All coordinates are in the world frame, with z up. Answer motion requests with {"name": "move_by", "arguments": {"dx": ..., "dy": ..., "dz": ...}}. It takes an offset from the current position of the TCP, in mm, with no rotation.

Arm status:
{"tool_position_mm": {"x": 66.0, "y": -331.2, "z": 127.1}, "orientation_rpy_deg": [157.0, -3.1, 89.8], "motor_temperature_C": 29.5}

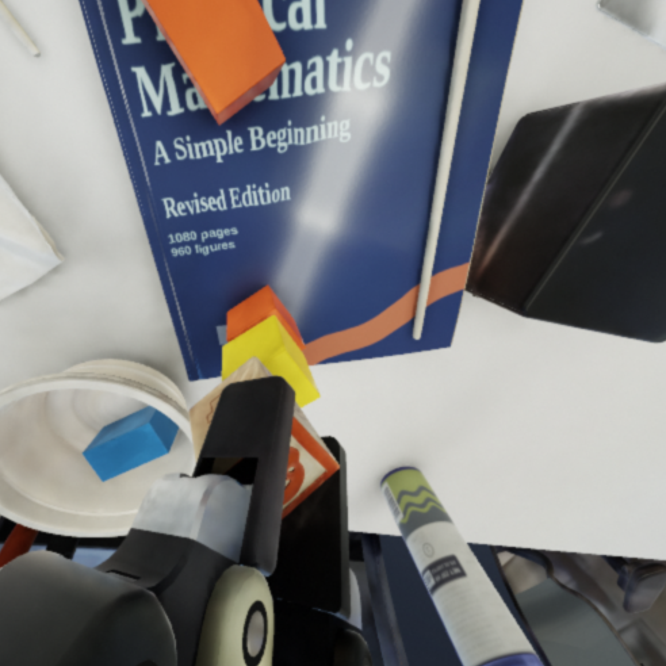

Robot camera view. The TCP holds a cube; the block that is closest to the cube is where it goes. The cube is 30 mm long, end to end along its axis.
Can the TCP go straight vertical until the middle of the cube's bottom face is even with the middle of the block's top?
{"name": "move_by", "arguments": {"dx": 0.0, "dy": 0.0, "dz": -9.2}}
